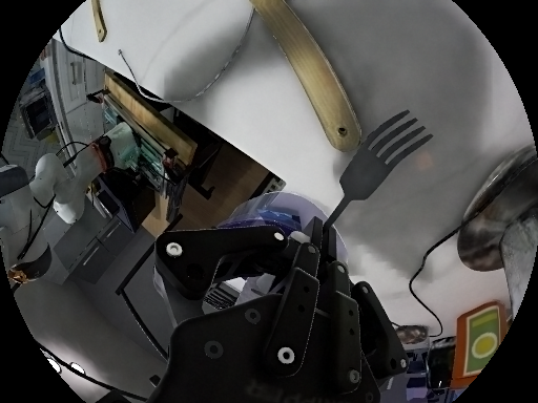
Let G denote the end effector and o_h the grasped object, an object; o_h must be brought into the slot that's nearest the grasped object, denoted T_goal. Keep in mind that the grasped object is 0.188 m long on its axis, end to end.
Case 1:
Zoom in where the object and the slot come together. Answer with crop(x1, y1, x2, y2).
crop(190, 250, 300, 360)
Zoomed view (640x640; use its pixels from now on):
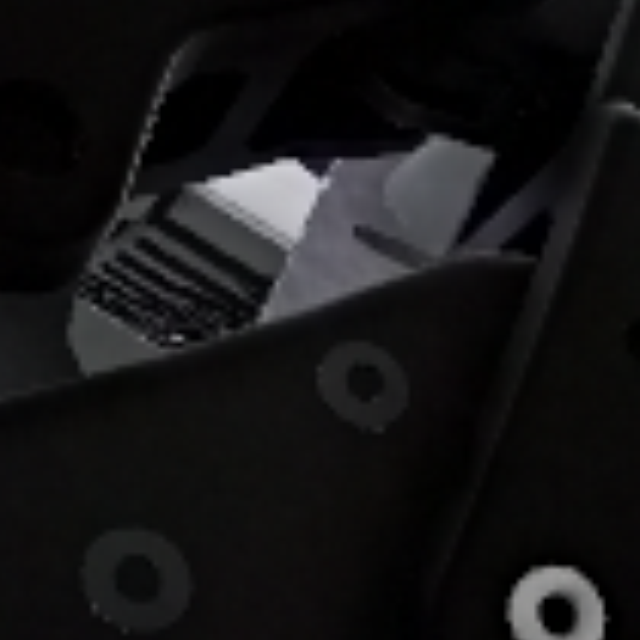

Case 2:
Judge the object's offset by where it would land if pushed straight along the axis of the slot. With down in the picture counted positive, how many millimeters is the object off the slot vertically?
-4 mm

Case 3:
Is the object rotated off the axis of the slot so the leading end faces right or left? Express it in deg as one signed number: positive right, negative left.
-14.3

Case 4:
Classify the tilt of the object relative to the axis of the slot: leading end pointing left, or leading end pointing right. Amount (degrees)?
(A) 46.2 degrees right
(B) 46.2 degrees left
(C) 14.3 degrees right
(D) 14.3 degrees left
D

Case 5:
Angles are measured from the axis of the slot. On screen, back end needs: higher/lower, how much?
Lower, 13.5°

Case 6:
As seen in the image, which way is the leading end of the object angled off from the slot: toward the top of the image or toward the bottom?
bottom

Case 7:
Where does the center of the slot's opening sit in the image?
(413, 257)

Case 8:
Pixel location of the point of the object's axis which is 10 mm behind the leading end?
(445, 207)

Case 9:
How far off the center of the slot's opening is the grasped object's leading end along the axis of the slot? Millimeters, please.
Hard to tell from this far: about 0 to 14 mm. A closer look would settle it.

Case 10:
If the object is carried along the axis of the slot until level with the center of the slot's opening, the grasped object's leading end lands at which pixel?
(415, 235)

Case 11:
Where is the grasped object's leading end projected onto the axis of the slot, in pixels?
(417, 254)
